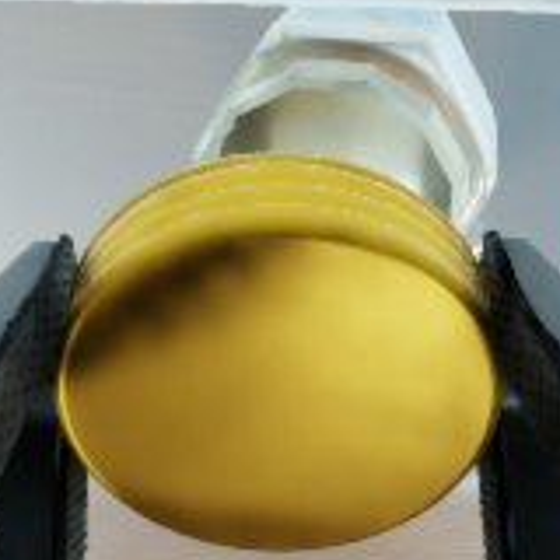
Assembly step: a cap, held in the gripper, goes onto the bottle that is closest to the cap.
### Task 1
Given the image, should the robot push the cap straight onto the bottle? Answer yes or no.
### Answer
No. Swing the cap's back end 13° left and 4° to the near side, pivoting on its leading end. Then push it straight on.
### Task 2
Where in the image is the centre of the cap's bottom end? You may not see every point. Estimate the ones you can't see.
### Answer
[279, 336]
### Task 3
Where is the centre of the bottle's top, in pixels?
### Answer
[326, 208]
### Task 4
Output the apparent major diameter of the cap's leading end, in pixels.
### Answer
421 px
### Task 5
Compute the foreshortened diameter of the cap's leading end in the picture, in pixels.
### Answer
329 px
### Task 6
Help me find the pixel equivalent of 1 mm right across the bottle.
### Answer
7.9
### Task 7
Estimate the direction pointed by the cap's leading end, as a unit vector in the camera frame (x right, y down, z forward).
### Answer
[-0.03, -0.35, 0.94]
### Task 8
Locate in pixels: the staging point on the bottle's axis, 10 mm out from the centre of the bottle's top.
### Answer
[313, 241]
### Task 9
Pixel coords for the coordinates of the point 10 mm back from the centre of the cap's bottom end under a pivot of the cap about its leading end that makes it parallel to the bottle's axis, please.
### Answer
[256, 392]
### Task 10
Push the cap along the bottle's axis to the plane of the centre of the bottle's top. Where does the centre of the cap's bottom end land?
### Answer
[329, 207]
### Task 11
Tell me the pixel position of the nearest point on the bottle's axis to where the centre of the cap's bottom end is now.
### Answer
[274, 337]
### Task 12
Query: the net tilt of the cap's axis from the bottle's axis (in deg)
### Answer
13°
